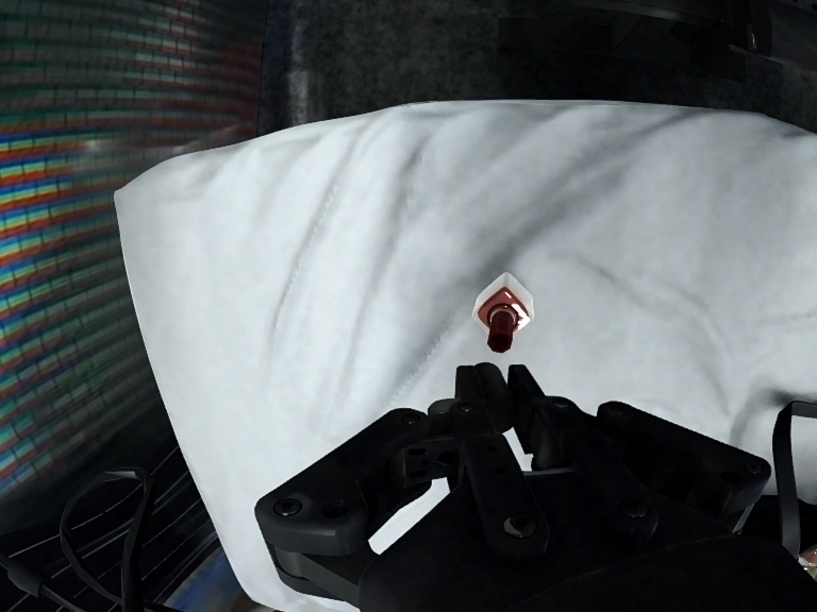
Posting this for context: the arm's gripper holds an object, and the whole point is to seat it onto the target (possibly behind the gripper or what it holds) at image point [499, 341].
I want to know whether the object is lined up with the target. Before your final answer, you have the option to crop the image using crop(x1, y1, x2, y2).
crop(430, 280, 590, 440)
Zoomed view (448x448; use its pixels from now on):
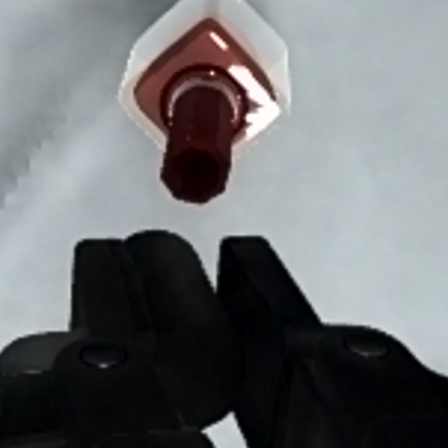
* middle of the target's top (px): (195, 172)
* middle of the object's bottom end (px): (151, 276)
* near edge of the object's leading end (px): (157, 228)
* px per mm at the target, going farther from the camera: 5.2
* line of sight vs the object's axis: 26°
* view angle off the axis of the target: 25°
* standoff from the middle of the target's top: 22.3 mm
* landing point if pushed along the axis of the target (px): (162, 215)

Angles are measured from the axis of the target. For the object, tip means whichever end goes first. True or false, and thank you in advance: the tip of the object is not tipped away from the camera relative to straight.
False

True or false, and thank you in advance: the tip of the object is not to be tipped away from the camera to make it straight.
True

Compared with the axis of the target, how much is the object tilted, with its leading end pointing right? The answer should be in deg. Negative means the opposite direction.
-14

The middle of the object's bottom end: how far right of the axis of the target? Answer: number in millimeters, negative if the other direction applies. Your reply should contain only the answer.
-4.5

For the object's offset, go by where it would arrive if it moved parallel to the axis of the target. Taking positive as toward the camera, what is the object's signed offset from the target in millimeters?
-9.3 mm

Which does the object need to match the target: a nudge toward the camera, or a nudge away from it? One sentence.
It needs a nudge toward the camera.
